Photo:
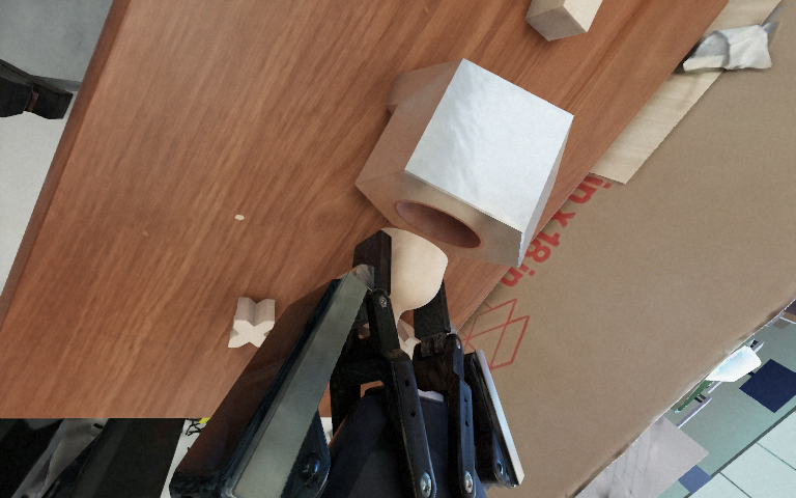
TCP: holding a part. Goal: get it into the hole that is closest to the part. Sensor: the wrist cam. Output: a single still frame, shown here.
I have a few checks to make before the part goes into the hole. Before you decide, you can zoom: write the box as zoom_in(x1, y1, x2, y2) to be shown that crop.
zoom_in(330, 150, 500, 320)
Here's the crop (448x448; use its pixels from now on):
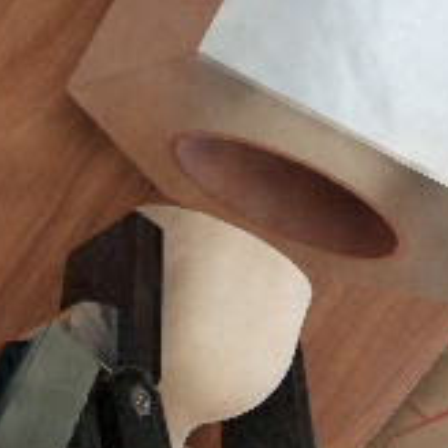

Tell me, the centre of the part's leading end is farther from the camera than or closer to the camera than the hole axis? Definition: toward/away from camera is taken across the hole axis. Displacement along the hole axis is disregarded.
Farther

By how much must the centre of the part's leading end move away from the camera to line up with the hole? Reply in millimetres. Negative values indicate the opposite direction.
-18.9

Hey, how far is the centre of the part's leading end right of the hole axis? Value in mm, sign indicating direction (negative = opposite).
-7.3

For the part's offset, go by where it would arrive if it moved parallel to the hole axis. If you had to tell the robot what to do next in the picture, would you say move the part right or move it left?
I'd say move it right.

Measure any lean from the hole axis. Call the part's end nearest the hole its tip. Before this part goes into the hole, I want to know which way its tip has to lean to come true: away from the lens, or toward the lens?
Toward the lens

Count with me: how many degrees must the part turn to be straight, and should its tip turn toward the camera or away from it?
9 degrees, toward the camera.

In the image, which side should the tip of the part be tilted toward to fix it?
Right

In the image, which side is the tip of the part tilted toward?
Left
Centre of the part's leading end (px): (218, 258)
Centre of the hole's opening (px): (282, 202)
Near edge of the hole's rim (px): (304, 165)
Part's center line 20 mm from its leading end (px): (183, 335)
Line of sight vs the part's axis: 71 degrees
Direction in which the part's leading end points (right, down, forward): [0.41, -0.86, 0.30]
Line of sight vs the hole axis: 73 degrees
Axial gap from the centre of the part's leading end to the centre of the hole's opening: 13.1 mm
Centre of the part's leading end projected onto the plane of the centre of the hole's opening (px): (242, 209)
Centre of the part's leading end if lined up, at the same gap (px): (255, 258)
